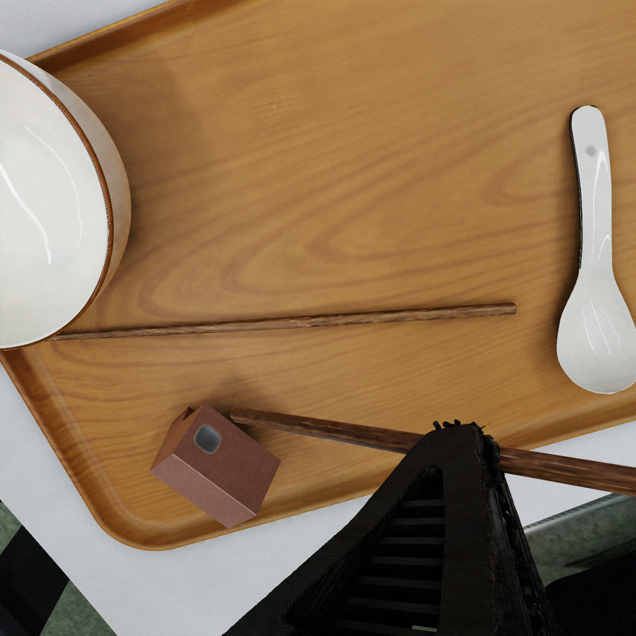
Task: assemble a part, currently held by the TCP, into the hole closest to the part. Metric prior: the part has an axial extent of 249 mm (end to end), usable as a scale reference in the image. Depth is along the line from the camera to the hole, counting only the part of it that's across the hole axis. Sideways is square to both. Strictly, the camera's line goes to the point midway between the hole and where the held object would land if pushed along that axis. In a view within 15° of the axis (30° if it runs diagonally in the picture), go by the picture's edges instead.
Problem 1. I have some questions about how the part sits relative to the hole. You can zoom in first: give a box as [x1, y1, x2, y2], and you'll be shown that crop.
[160, 360, 300, 500]
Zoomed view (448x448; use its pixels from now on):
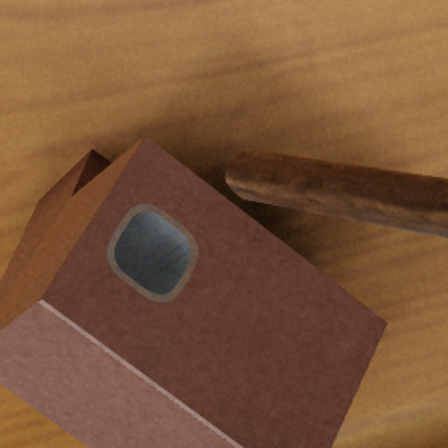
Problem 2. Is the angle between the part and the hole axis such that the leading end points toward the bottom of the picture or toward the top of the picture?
Up
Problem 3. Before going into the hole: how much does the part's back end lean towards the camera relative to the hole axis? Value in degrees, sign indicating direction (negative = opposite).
16
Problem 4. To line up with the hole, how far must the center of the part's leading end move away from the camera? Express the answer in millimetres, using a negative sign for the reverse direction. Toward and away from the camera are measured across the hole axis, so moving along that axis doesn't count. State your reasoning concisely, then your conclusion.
Leading end at [244, 173], hole at [153, 252]
Gap along the axis ≈ 31.4 mm
Pushed straight in, it lands at [140, 250]
Its miss has a component of 9.6 px nearer to the camera
Scale that way ≈ 5.86 px/mm
Offset = 9.6 / 5.86 = 1.6 mm
Answer: 1.6
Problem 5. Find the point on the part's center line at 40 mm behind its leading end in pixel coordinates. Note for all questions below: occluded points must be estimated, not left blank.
[403, 200]
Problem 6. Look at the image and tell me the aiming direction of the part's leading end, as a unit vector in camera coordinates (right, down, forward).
[-0.59, 0.06, 0.80]
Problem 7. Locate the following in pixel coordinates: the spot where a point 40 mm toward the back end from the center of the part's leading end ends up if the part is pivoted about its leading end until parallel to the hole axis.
[406, 54]
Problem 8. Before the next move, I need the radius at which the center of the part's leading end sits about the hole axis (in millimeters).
2.2 mm
